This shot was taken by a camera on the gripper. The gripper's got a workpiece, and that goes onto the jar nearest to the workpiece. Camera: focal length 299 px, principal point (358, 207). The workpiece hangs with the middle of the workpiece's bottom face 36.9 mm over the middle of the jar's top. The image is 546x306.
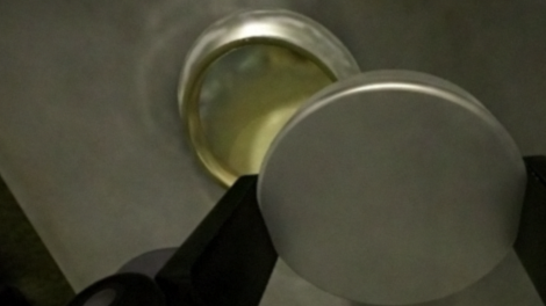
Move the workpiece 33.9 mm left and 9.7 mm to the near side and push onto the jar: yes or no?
No. Swing the workpiece's tail end 12° right and 6° to the near side, pivoting on its leading end. Then make that move, and guide it straight on.
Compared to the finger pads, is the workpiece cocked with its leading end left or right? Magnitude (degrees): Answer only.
0°
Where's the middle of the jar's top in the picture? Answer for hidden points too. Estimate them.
(271, 132)
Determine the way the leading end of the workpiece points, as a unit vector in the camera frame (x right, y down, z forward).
[0.08, -0.56, 0.82]
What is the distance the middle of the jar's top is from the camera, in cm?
11.4 cm
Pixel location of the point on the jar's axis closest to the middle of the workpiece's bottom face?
(254, 170)
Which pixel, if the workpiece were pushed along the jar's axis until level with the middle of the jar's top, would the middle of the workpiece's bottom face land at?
(366, 152)
